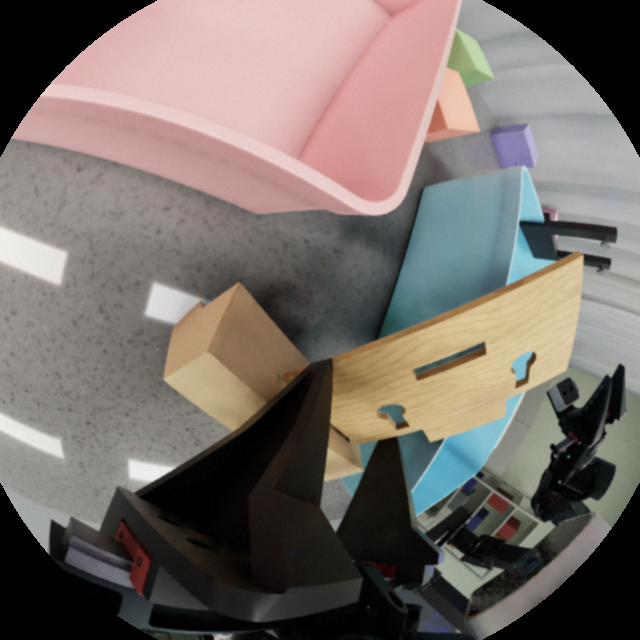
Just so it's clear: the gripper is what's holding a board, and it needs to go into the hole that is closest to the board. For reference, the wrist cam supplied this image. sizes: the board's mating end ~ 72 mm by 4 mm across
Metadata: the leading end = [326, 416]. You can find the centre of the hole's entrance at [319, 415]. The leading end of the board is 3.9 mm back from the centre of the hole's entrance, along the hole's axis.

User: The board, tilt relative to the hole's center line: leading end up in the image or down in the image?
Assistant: up

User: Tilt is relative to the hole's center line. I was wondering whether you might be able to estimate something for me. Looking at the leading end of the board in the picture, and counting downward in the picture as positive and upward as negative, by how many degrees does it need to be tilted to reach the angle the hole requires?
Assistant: +6.5°

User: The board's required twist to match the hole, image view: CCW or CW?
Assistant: CCW

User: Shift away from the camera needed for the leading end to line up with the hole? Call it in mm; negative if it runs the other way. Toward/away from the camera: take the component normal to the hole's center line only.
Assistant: +1.4

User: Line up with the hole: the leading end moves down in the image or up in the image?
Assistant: up

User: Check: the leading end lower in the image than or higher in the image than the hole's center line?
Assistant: lower

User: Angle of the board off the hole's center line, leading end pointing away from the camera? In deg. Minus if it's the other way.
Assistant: +7.3

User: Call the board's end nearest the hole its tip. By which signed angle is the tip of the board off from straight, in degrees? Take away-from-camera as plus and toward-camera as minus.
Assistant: +7.3°
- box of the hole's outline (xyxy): [277, 373, 349, 443]
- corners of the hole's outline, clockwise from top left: [277, 373], [348, 436], [349, 443], [277, 381]
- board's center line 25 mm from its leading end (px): [371, 405]
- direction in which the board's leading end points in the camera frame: [-0.84, 0.37, 0.40]
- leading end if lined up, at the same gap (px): [326, 413]
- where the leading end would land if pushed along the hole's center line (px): [319, 418]
